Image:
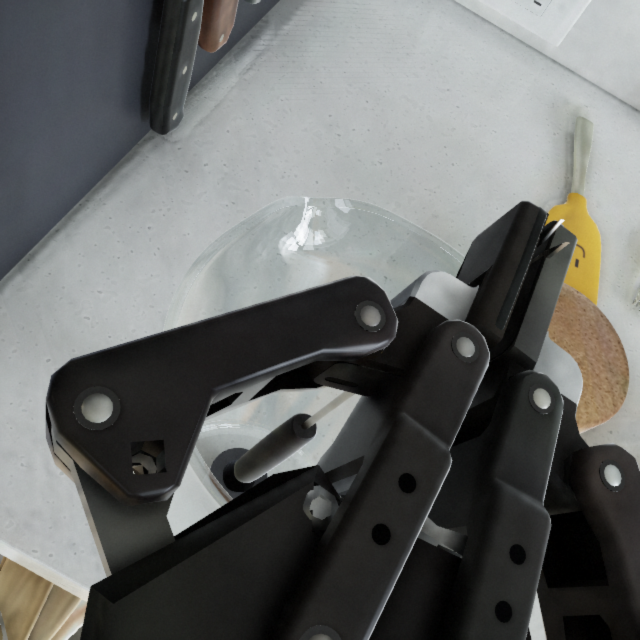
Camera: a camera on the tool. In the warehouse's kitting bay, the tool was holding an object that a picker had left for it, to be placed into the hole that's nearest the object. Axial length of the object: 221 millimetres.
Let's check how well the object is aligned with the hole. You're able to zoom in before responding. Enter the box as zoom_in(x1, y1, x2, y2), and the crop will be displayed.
zoom_in(180, 420, 280, 520)
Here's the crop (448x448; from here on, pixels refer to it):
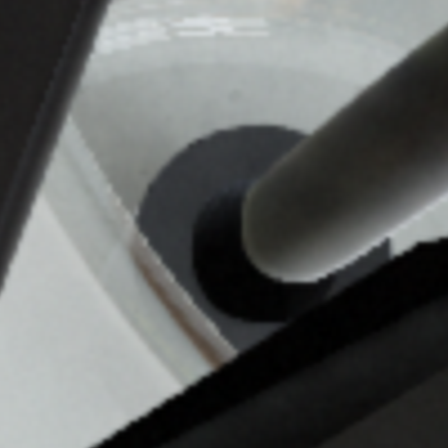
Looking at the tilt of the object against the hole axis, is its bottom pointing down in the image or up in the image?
Up
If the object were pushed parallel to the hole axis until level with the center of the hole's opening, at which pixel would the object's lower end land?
x=257, y=275
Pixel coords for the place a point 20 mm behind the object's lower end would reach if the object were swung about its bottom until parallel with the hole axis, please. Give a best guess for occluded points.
x=332, y=169
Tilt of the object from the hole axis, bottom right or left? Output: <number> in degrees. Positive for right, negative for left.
-5
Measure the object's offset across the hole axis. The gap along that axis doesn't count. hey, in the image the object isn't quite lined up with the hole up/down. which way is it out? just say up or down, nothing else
down
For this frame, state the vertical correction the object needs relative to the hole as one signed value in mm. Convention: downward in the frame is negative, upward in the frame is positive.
+3.0 mm
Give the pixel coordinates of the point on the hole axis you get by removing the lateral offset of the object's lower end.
x=298, y=202
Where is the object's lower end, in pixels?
x=290, y=229
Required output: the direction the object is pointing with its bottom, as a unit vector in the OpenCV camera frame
[-0.39, 0.41, 0.83]
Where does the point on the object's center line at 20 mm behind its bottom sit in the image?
x=349, y=185
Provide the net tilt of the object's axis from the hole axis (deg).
7
